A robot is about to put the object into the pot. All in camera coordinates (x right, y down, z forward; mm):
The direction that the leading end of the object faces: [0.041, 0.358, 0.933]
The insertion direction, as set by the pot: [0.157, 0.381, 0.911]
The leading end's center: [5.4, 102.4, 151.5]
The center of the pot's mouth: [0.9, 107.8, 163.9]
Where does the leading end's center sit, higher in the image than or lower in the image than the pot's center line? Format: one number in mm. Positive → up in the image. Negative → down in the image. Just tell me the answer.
0.3
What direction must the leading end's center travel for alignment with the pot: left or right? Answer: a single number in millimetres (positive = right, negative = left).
-6.6
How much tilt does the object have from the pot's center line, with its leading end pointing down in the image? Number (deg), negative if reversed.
-2
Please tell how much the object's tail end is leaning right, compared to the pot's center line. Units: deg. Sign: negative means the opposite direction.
7
